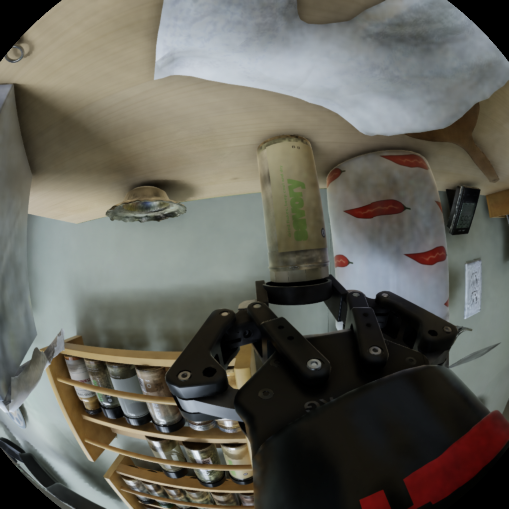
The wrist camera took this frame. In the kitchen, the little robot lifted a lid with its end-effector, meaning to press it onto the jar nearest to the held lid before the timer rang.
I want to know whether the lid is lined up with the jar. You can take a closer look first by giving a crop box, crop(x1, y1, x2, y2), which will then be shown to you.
crop(220, 210, 360, 350)
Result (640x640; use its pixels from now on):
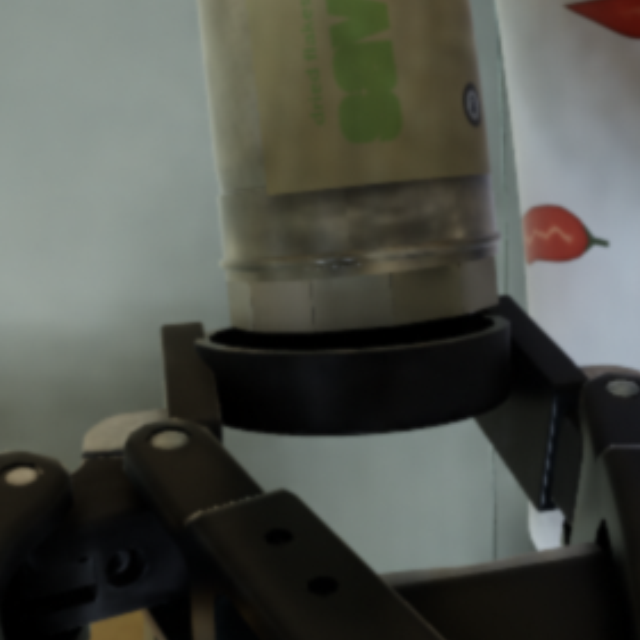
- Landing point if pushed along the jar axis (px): (350, 316)

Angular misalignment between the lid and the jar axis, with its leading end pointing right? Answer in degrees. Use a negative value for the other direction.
2
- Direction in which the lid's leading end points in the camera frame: [-0.06, -1.00, 0.01]

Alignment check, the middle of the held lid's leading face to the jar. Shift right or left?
Right

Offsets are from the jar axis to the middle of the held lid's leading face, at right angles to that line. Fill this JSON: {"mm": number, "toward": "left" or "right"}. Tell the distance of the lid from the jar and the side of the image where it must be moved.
{"mm": 2.6, "toward": "right"}
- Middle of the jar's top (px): (366, 312)
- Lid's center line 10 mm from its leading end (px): (354, 390)
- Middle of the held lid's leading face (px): (351, 328)

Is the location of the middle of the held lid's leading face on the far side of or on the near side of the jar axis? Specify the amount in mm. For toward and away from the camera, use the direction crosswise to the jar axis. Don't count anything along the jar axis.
Can't tell exactly from this view: probably between 7.0 mm to the near side and 8.0 mm to the far side. I'd look again from closer, or from another side.
